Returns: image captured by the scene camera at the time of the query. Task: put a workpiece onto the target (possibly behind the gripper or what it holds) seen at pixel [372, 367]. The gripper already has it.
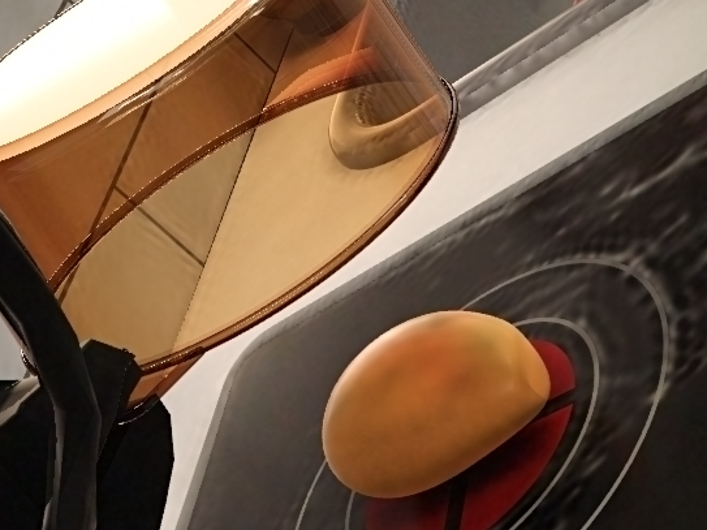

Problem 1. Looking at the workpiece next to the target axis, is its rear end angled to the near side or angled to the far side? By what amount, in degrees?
near side, 1°
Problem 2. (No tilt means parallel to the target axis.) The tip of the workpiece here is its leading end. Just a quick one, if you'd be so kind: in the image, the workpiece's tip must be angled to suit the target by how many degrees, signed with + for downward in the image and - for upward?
-13°
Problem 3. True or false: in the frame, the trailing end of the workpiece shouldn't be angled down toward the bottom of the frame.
False
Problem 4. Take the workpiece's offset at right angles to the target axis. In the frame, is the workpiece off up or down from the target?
up
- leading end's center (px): (238, 221)
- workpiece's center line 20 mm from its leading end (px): (174, 125)
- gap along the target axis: 37 mm
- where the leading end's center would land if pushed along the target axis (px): (385, 356)
